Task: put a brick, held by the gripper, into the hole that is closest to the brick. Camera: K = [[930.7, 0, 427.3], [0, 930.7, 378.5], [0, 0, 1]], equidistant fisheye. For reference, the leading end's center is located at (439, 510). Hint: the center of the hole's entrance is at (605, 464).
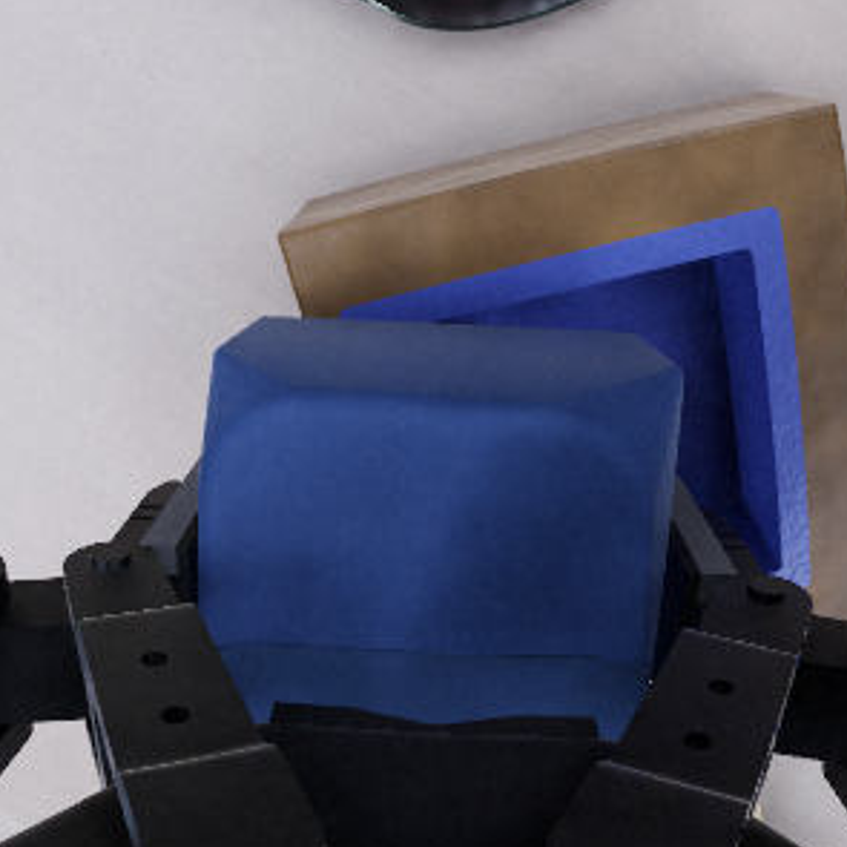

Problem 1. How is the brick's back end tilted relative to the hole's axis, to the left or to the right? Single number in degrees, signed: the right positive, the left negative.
2

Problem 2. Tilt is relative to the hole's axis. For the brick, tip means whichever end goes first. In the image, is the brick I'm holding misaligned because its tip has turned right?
No

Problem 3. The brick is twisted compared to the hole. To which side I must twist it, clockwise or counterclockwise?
Counterclockwise

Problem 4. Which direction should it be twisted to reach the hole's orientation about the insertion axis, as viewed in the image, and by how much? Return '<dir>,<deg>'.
counterclockwise,17

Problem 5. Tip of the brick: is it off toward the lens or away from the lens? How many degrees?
Away from the lens, 8°

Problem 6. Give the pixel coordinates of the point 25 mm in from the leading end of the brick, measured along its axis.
(438, 566)

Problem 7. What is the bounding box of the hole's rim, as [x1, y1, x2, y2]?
[380, 247, 790, 647]

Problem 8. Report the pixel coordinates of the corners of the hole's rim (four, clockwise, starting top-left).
(380, 335), (750, 247), (790, 571), (472, 647)

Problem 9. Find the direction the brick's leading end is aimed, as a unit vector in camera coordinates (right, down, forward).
[0.02, -0.20, 0.98]

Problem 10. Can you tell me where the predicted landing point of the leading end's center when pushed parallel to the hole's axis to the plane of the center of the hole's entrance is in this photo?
(440, 489)

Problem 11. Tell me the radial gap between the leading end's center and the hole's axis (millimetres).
30.6
